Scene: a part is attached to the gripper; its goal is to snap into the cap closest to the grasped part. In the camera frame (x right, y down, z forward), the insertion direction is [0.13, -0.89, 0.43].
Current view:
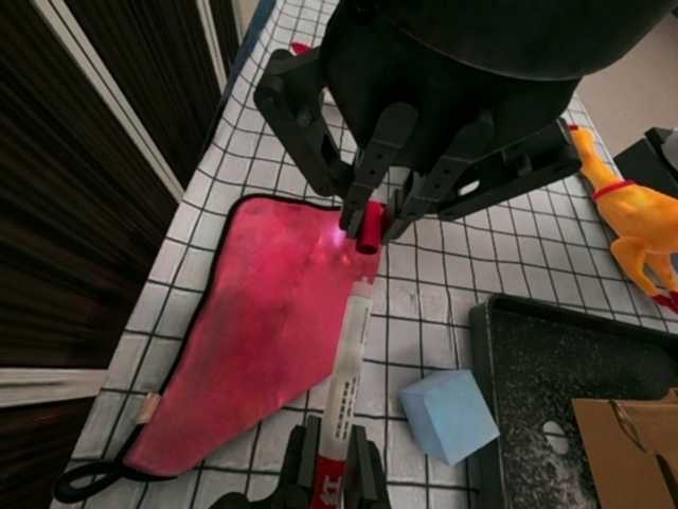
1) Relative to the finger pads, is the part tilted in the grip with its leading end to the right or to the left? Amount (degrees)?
right, 1 degree
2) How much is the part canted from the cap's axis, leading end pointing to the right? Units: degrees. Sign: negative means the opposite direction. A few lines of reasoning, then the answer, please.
Leading end at [364, 276]
50 mm back along its center line: [348, 360]
If it were straight, that would be at [356, 361]
The difference has a component of 7.9 px to the left
At about 1.83 px/mm, that's 7.9 / 1.83 = 4.3 mm
Its back end leans asin(4.3 / 50) = 5° that way, so its leading end points to the right
So: 5
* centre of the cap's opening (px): [366, 250]
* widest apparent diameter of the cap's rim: 21 px
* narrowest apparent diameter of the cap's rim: 9 px
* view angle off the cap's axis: 63 degrees
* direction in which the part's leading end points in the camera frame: [0.22, -0.89, 0.41]
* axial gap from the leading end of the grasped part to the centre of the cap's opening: 19.0 mm
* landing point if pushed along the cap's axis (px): [367, 249]
